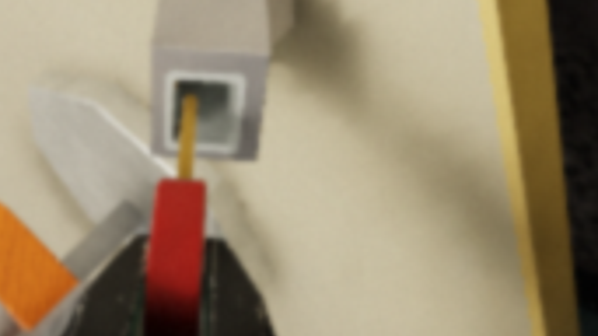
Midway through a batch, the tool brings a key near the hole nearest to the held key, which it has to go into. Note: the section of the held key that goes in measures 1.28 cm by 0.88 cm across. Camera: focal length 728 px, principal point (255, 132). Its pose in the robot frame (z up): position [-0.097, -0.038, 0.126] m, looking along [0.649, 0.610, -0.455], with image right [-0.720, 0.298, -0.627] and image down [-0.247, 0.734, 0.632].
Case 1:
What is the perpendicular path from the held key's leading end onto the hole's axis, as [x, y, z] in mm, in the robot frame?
[-1.3, 3.4, -1.2]
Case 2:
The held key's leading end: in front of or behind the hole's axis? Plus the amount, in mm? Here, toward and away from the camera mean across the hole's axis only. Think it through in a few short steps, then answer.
Leading end at (190, 106), hole at (203, 113)
Gap along the axis ≈ 0.9 mm
Pushed straight in, it lands at (190, 104)
Its miss has a component of 8.6 px toward the viewer
Scale that way ≈ 3.53 px/mm
Offset = 8.6 / 3.53 = 2.4 mm
Final answer: In front, 2.4 mm
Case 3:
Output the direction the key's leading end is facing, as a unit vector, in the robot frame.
[0.66, -0.04, -0.75]
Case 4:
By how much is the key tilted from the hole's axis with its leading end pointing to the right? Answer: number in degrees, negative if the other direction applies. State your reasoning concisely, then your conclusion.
Leading end at (190, 106)
50 mm back along its center line: (175, 292)
If it were straight, that would be at (179, 284)
The difference has a component of 3.4 px to the left
At about 5.88 px/mm, that's 3.4 / 5.88 = 0.6 mm
Its back end leans asin(0.6 / 50) = 1° that way, so its leading end points to the right
Final answer: 1
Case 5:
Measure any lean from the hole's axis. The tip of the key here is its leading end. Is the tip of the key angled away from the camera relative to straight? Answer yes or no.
no
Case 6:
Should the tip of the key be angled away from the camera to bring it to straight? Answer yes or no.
yes
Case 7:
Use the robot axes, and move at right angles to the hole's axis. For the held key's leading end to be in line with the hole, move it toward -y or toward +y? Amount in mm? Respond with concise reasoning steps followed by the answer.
Move to the right ≈ 3.0 mm, along [-0.68, 0.38, -0.63]
Move away from the viewer ≈ 2.4 mm, along [0.28, 0.92, 0.26]
y: 3.0 × 0.38 + 2.4 × 0.92 = 3.3 mm
Final answer: +y, 3.3 mm
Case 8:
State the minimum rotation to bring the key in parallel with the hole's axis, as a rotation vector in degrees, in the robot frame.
[1, -2, 1]
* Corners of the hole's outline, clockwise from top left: (173, 79), (238, 82), (232, 145), (171, 142)
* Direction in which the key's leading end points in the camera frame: [-0.01, -0.66, 0.75]
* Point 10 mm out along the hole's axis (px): (202, 142)
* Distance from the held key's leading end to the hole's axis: 3.9 mm
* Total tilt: 3°
